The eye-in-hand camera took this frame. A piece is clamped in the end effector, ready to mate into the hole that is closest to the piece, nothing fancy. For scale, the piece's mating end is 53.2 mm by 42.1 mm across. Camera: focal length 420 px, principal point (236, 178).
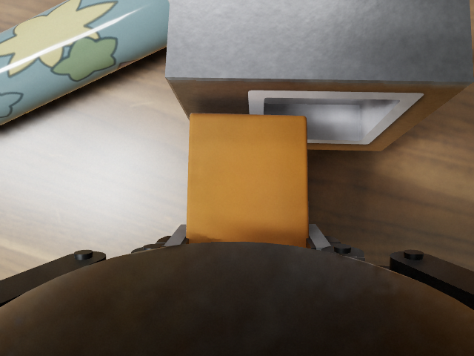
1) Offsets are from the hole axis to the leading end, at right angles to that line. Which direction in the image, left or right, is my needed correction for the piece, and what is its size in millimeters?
Right, 29.0 mm
